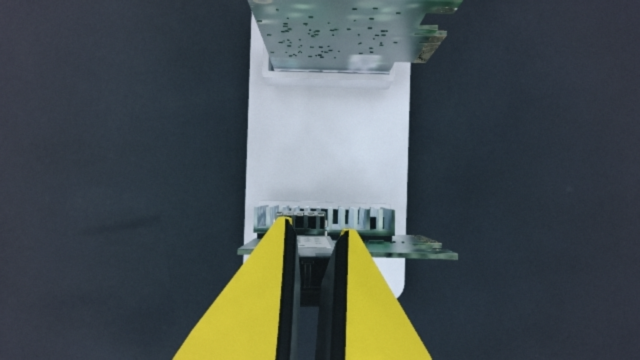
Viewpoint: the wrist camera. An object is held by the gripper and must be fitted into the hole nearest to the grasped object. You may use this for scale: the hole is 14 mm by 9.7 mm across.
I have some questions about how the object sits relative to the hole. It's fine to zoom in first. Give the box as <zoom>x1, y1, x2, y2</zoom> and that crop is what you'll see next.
<zoom>250, 200, 350, 300</zoom>
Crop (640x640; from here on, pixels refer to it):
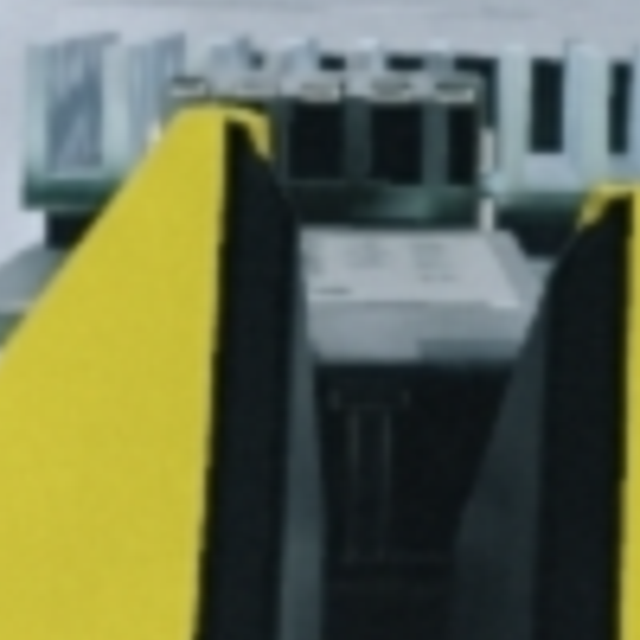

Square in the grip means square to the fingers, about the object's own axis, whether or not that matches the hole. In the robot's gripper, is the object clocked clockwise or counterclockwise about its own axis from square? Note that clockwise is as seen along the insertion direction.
Counterclockwise

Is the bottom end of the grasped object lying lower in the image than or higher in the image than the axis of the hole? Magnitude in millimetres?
Lower, 4.6 mm

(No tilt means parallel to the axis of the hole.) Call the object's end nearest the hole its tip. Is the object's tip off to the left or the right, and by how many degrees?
The left, 2°

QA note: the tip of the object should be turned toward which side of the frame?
Right

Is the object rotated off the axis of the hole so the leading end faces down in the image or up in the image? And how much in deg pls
Up, 1°

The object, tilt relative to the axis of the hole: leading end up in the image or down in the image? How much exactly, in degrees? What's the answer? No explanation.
Up, 1°

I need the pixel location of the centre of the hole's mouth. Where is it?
(319, 210)

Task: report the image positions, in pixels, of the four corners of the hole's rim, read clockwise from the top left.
(163, 97), (479, 103), (475, 323), (158, 316)

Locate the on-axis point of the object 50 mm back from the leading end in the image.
(365, 470)

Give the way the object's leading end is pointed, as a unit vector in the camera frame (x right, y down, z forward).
[-0.03, 0.01, 1.00]

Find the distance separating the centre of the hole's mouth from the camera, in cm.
20.0 cm

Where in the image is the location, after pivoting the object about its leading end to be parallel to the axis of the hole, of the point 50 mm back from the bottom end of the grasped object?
(310, 448)

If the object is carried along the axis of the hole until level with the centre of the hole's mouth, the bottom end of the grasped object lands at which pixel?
(354, 313)

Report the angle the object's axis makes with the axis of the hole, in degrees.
2°
